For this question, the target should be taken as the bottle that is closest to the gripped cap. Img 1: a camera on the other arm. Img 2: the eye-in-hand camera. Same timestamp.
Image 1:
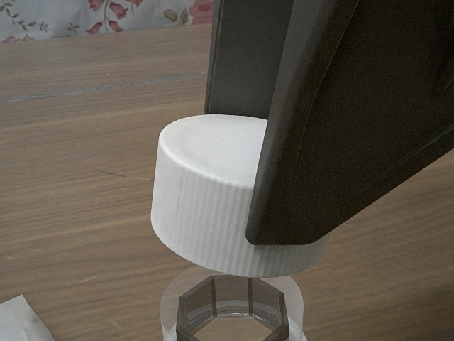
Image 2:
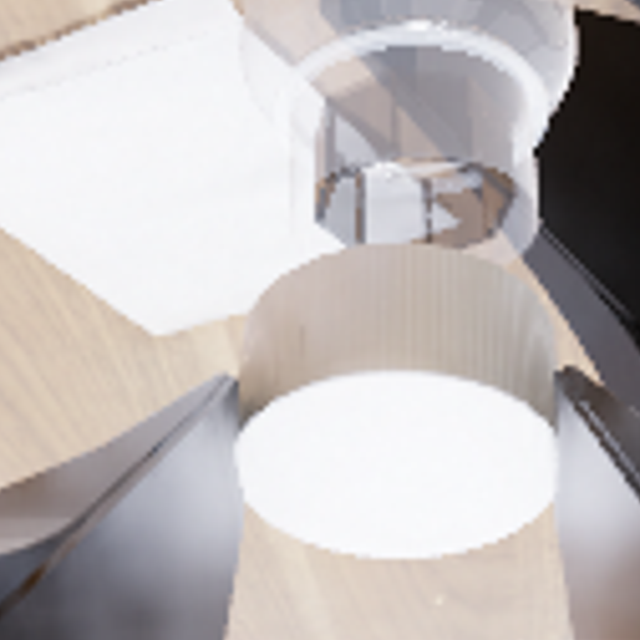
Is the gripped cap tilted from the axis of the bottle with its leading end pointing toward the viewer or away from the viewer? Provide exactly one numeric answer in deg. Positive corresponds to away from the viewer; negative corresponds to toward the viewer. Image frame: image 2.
11.3
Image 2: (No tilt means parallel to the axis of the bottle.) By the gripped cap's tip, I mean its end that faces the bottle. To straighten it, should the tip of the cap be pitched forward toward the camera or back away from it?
The tip should be pitched forward toward the camera.
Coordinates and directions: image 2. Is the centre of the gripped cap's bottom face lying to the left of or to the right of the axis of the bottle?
left
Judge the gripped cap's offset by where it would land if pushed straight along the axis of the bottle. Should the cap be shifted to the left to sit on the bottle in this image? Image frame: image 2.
No
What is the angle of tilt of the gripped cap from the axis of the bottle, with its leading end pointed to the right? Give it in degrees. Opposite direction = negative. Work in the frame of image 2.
1.0
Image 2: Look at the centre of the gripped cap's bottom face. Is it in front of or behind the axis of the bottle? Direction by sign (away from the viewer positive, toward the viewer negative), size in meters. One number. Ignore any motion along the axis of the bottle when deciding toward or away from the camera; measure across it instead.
-0.003
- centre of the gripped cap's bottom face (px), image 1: (239, 223)
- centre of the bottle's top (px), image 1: (231, 309)
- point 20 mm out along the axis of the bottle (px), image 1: (228, 236)
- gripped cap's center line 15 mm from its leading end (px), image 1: (251, 158)
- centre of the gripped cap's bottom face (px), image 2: (398, 347)
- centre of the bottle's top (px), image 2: (412, 210)
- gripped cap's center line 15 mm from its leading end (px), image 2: (397, 452)
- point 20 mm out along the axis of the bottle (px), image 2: (416, 349)
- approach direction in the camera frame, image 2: [-0.01, -0.86, 0.50]
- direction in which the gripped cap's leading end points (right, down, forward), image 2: [0.01, -0.75, 0.66]
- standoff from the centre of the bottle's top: 0.021 m
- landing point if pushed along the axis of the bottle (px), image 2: (395, 197)
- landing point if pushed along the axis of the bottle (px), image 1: (242, 301)
